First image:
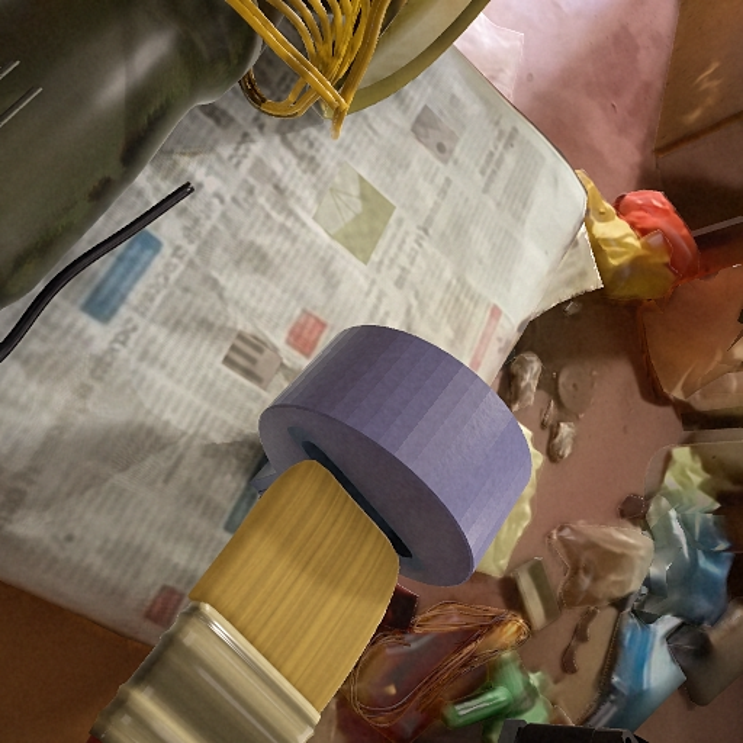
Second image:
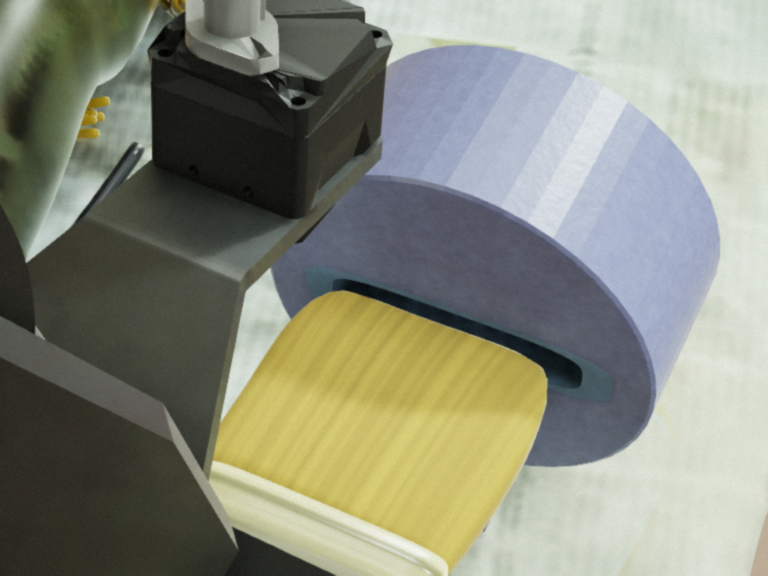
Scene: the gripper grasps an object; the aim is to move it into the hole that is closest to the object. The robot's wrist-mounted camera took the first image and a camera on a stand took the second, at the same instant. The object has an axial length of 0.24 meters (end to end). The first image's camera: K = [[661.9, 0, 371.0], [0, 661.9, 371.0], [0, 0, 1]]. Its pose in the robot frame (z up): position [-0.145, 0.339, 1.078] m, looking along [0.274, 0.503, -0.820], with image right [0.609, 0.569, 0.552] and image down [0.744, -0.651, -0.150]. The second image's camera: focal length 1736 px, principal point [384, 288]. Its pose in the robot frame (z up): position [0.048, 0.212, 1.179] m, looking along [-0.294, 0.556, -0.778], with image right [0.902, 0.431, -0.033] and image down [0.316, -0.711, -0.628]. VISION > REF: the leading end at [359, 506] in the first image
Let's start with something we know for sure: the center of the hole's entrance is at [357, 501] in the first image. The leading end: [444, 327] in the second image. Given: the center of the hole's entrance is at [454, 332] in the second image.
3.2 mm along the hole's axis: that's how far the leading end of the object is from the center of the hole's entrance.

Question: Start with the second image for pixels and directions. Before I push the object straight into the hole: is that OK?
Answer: No. Tilt the object's tail end 3° right and 7° farther from the camera, pivoting on its leading end. Shift the object 3 mm right and 5 mm farther from the camera. Then push it straight in.
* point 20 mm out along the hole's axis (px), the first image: [324, 545]
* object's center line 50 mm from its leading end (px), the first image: [274, 628]
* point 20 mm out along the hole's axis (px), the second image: [416, 400]
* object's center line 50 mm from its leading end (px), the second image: [339, 485]
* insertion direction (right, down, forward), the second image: [0.43, -0.71, 0.56]
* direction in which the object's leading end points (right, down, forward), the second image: [0.44, -0.62, 0.65]
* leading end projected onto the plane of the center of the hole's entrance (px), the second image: [450, 316]
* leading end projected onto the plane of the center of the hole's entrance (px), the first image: [364, 499]
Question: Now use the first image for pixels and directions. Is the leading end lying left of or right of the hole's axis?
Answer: right
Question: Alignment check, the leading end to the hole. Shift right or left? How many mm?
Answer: left, 1 mm
